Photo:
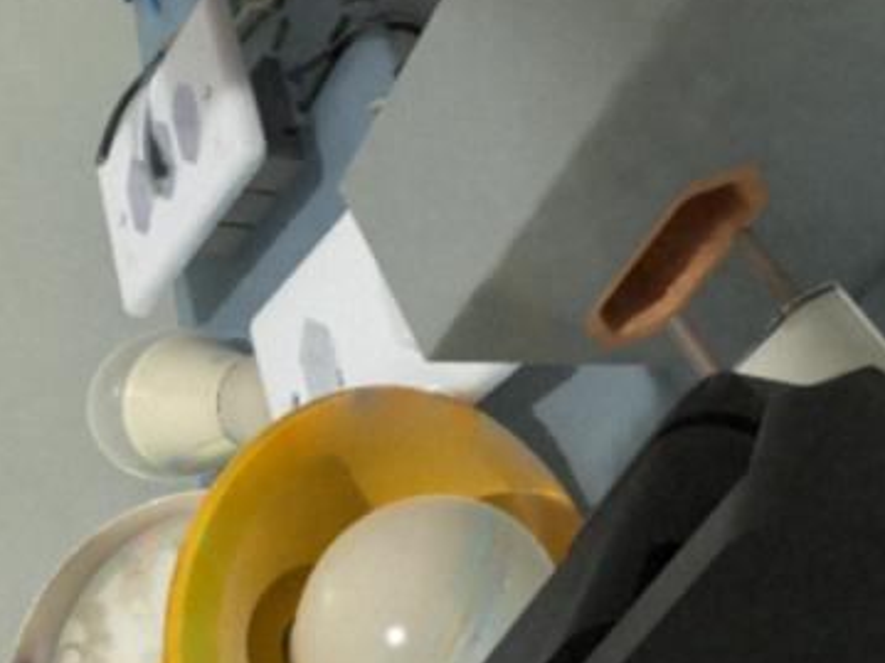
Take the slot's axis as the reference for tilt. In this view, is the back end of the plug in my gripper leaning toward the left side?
No
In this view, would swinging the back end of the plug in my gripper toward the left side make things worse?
No
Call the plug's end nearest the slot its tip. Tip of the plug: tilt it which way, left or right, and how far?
2.4° to the right
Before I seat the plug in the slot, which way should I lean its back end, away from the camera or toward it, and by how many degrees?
Toward the camera, by 1.7 degrees.
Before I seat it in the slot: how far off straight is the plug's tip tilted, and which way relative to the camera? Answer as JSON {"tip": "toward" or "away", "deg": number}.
{"tip": "toward", "deg": 1.7}
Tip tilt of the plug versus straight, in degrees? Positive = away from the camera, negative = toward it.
-1.7°
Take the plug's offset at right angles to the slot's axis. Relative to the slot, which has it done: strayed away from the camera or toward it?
toward
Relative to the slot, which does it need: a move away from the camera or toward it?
away
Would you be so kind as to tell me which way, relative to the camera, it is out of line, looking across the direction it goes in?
Toward the camera
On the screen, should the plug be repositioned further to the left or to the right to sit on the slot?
It should be repositioned further to the left.
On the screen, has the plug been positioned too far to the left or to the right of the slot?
It has been positioned too far to the right.
